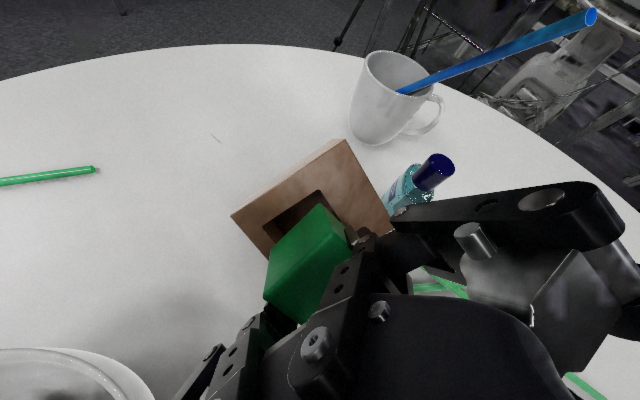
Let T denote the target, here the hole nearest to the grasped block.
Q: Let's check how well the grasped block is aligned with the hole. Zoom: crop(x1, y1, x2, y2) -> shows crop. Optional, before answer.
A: crop(220, 160, 390, 330)
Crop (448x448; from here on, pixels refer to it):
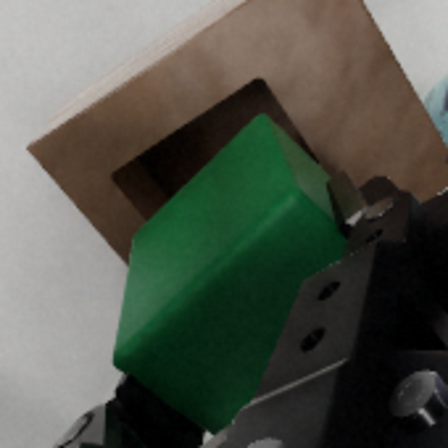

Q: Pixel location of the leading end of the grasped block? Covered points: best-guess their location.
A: (259, 228)

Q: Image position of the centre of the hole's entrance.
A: (234, 194)

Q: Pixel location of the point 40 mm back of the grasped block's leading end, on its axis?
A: (282, 321)

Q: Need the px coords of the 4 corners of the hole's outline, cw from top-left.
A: (108, 175), (260, 74), (352, 211), (211, 301)

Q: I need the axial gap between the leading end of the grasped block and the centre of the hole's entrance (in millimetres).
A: 7.4 mm

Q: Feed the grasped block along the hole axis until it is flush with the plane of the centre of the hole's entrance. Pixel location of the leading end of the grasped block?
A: (256, 216)

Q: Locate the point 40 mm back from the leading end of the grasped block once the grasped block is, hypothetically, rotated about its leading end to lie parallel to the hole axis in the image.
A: (278, 320)

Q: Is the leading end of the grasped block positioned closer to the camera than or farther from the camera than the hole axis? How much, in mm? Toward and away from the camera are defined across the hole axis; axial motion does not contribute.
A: Farther, 8.4 mm

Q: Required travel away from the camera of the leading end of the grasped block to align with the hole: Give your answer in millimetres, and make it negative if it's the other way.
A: -8.4

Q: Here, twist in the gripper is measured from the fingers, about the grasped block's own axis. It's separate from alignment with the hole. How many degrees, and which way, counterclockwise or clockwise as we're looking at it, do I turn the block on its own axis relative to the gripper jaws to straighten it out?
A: 7 degrees clockwise

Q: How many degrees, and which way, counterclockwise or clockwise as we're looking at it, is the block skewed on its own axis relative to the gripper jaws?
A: 7 degrees counterclockwise

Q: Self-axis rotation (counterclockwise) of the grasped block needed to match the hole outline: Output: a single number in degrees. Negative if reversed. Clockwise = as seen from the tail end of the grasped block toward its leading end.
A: -11

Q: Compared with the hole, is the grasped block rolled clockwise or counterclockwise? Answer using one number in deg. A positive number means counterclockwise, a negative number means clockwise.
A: 11
